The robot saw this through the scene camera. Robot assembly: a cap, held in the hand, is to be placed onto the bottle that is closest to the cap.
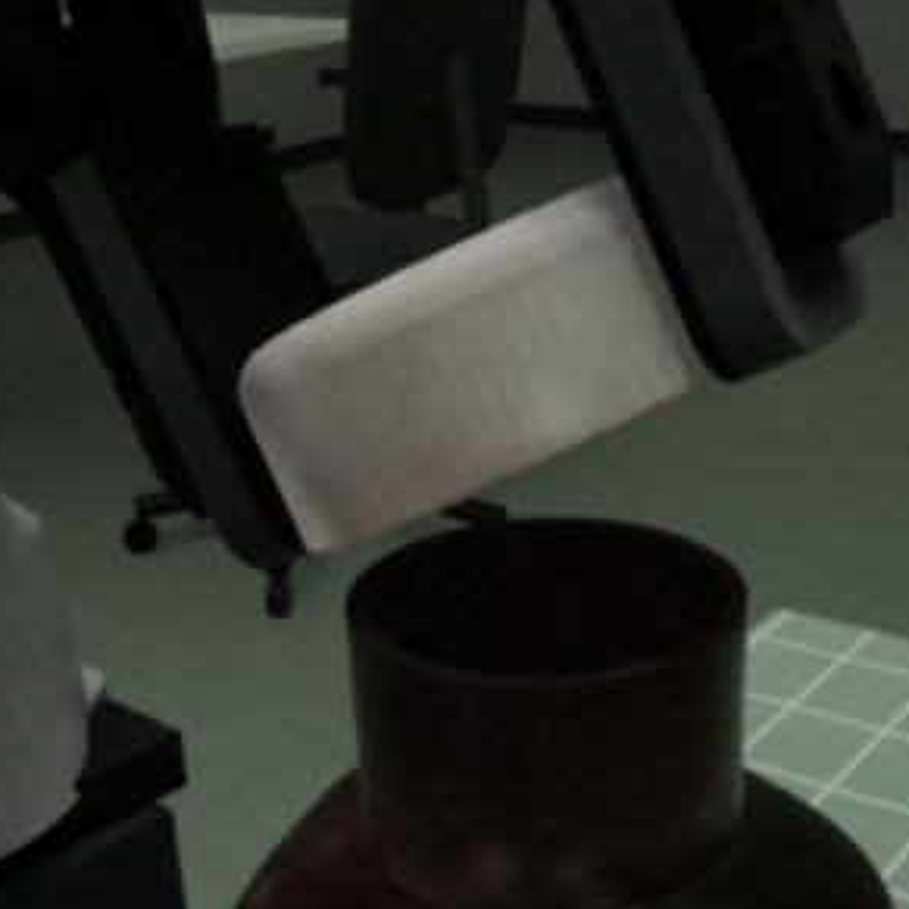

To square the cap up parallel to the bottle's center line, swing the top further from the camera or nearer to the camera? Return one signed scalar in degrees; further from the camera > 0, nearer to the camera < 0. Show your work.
If it were straight, the cap would be seen about 70° from end-on
It's seen about 86° from end-on
Its top leans 86 - 70 = 16° further from the camera, so its bottom points nearer to the camera
=> -16

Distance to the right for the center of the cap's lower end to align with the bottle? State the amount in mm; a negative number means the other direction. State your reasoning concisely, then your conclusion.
Bottom at (538, 446), bottle at (546, 591)
Gap along the axis ≈ 13.3 mm
Pushed straight on, it lands at (542, 593)
Its miss has a component of 3.2 px to the left
Scale that way ≈ 11.65 px/mm
Offset = 3.2 / 11.65 = 0.3 mm
=> 0.3

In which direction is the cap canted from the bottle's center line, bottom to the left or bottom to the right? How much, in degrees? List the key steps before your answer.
Bottom at (538, 446)
10 mm back along its center line: (487, 334)
If it were straight, that would be at (535, 328)
The difference has a component of 47.9 px to the left
At about 12.38 px/mm, that's 47.9 / 12.38 = 3.9 mm
Its top leans asin(3.9 / 10) = 23° that way, so its bottom points to the right
=> right, 23°
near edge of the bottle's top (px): (548, 686)
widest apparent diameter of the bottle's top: 399 px
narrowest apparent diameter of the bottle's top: 169 px
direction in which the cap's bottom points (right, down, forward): [0.42, 0.90, 0.14]
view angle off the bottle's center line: 65°
